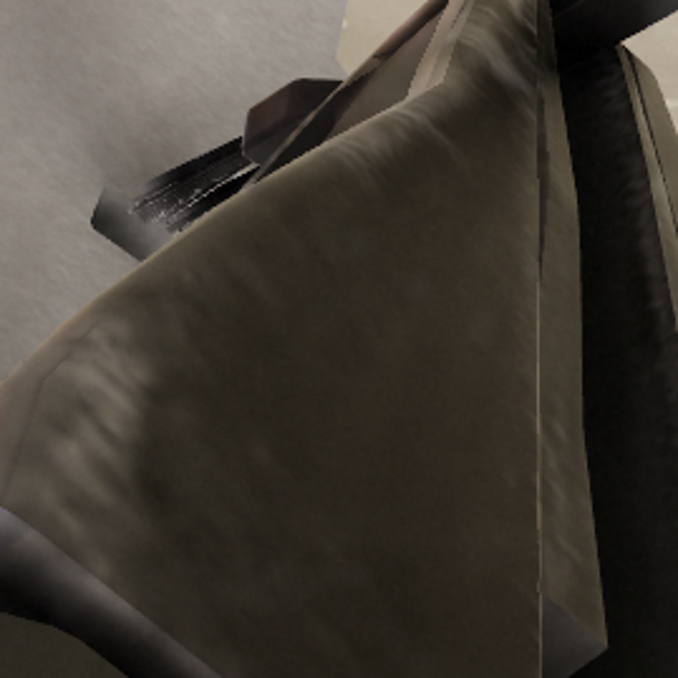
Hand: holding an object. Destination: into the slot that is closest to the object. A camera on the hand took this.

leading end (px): (192, 238)
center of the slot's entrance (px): (165, 251)
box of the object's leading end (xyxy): [124, 189, 257, 283]
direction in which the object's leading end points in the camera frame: [-0.61, 0.41, 0.67]
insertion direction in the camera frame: [-0.62, 0.42, 0.67]
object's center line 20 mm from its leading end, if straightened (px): (377, 129)
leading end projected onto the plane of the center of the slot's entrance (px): (169, 252)
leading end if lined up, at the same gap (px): (189, 237)

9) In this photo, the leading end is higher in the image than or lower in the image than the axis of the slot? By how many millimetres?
0.2 mm lower

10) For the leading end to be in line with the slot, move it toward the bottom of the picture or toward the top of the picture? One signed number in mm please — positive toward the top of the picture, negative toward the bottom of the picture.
0.2

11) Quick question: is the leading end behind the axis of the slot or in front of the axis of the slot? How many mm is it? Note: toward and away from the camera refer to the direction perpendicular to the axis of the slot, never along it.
0.2 mm behind

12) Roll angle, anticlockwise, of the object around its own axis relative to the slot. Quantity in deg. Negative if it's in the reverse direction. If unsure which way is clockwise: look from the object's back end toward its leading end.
9.7

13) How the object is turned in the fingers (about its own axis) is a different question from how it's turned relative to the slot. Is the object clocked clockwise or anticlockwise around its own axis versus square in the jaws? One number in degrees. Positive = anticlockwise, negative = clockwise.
17.0
